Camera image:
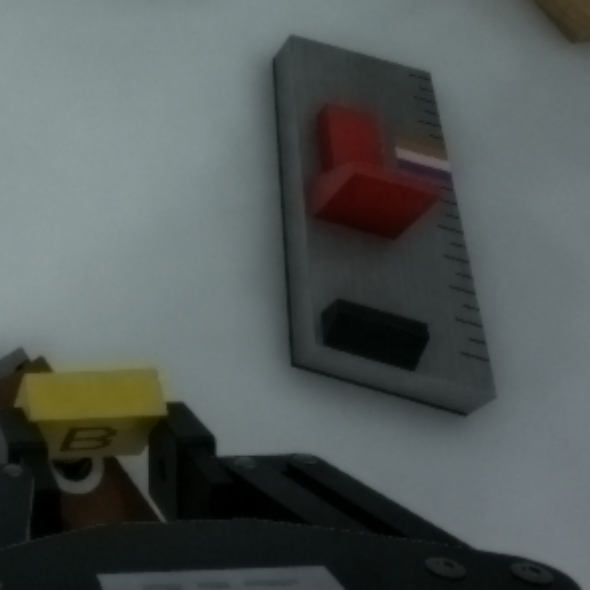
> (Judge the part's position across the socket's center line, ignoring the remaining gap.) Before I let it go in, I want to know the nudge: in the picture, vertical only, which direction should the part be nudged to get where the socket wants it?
Down
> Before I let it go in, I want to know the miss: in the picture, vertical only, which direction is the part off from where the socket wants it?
Up
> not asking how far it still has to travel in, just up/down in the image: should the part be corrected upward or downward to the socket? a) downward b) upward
a
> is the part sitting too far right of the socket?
no
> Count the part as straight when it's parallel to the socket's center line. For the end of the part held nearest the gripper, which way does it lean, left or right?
left
